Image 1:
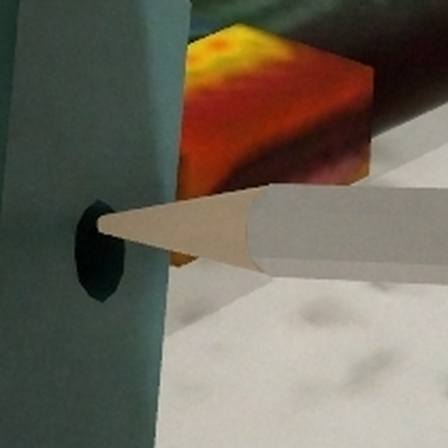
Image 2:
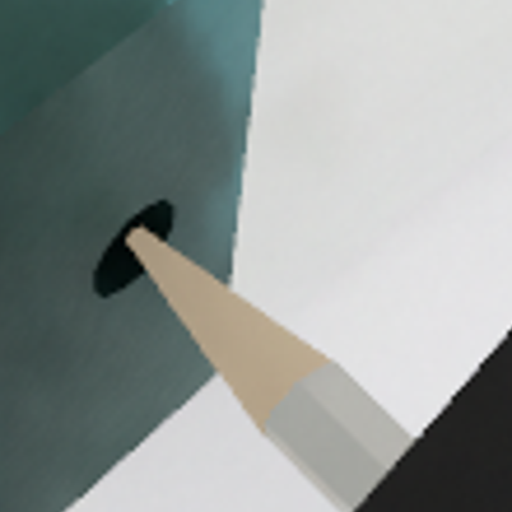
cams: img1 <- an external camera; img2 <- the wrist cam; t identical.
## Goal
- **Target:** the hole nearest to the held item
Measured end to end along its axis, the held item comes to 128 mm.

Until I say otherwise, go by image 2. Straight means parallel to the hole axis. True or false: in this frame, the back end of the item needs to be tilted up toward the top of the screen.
True
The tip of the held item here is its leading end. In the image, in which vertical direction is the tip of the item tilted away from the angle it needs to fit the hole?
Up
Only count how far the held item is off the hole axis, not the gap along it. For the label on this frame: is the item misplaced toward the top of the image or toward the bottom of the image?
Top
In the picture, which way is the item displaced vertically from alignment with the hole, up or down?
Up
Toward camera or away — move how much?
1.7 mm away from the camera.
